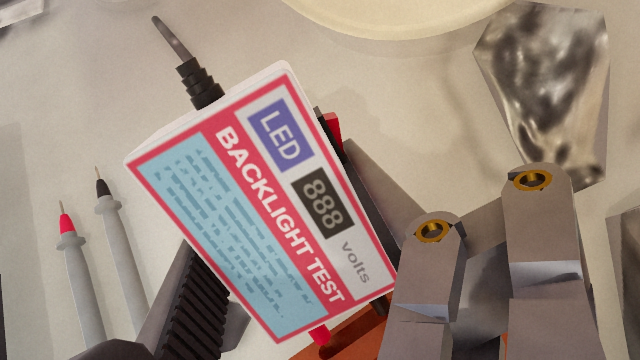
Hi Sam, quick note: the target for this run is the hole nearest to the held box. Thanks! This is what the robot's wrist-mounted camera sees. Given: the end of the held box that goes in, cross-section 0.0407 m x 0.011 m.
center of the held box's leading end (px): (352, 323)
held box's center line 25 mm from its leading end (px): (327, 284)
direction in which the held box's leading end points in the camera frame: [0.46, 0.79, 0.39]
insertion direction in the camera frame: [0.54, 0.80, 0.26]
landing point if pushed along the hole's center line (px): (356, 328)
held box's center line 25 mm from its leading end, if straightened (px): (322, 281)
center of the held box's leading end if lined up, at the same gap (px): (353, 323)

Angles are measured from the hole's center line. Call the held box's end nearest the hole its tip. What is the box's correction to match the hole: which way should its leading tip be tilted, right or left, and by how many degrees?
Right, 2 degrees

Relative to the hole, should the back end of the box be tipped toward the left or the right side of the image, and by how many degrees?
Toward the left side, 2 degrees

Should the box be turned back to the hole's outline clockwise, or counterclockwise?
counterclockwise

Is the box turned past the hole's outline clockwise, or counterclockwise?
clockwise

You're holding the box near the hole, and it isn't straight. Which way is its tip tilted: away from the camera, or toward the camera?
away

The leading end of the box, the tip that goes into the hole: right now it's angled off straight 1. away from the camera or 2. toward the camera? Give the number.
1

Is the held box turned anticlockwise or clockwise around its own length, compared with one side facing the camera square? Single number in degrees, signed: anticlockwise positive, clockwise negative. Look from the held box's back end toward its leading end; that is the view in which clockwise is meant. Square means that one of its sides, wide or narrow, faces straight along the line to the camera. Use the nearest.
-15

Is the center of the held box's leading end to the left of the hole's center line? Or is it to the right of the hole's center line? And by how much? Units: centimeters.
0.04 cm left
